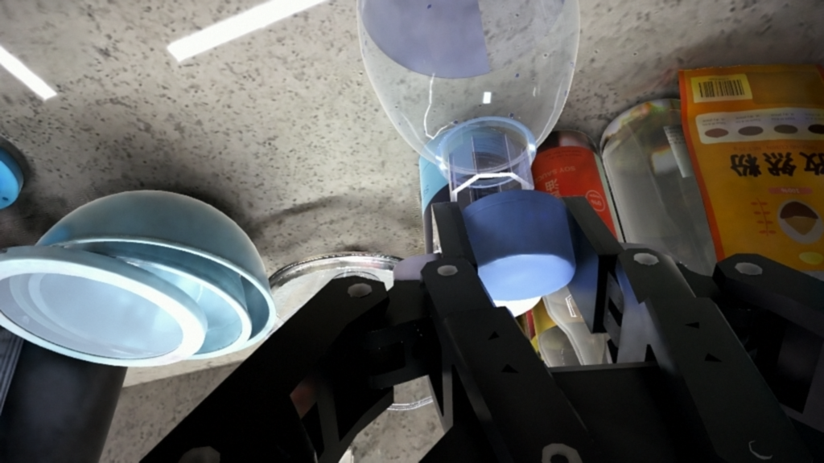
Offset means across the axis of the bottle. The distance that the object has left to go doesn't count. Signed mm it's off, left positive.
-4.2 mm
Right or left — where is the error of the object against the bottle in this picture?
Right
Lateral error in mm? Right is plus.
4.2 mm
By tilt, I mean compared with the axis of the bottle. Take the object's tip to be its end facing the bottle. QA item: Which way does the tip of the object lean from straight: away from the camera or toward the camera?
The tip leans 4.9° toward the camera.
